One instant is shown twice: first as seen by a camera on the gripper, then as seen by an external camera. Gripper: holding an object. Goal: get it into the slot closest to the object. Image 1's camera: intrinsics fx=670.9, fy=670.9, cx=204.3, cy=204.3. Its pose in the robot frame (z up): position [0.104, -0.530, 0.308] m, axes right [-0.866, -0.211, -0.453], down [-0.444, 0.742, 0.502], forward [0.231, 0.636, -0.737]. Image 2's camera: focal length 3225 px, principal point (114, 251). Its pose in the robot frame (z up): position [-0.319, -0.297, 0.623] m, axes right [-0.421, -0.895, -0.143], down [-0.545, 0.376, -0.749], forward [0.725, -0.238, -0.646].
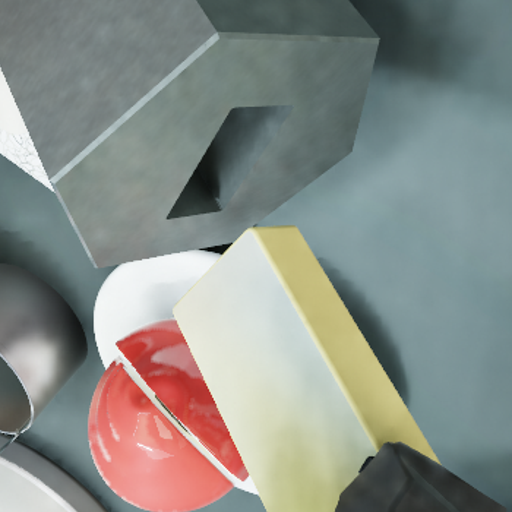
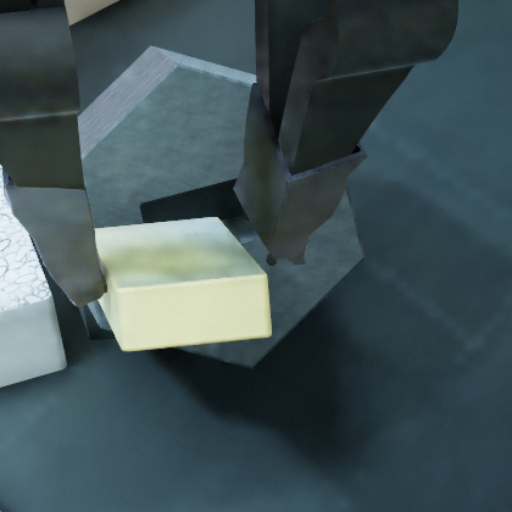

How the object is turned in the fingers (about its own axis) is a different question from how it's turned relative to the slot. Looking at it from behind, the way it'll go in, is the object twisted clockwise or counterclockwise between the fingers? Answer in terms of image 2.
clockwise
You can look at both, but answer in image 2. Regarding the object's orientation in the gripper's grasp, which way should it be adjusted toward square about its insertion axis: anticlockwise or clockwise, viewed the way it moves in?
Anticlockwise
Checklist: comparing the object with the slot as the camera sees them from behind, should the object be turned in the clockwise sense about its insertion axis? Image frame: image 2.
No
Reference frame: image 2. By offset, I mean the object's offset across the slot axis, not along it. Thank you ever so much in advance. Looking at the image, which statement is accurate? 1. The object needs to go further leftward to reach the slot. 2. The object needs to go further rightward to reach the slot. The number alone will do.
2
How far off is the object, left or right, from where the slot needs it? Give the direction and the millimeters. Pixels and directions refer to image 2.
12.9 mm left
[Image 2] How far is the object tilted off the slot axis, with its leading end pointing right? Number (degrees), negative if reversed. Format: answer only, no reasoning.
0.9
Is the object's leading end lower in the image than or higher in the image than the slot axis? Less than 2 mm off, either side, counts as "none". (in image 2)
lower
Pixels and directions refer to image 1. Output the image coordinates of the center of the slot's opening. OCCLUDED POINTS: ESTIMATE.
(226, 165)
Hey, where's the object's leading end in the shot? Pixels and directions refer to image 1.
(230, 266)
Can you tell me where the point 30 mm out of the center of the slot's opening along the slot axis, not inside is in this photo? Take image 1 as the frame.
(319, 321)
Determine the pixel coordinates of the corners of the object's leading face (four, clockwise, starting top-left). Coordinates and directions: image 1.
(250, 223), (295, 220), (213, 301), (169, 308)
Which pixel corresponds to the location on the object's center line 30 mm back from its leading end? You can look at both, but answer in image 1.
(317, 429)
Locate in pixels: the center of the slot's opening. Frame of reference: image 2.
(214, 217)
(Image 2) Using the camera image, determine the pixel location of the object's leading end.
(154, 250)
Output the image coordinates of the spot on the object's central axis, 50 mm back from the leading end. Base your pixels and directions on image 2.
(179, 289)
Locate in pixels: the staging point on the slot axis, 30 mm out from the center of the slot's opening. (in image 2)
(234, 237)
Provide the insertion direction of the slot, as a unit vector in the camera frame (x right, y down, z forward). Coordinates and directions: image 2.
[-0.09, -0.13, 0.99]
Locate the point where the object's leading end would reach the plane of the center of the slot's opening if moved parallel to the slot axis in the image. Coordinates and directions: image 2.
(148, 242)
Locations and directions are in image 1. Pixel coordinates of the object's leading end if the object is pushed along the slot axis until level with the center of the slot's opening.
(201, 214)
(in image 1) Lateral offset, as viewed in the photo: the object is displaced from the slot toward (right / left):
Left
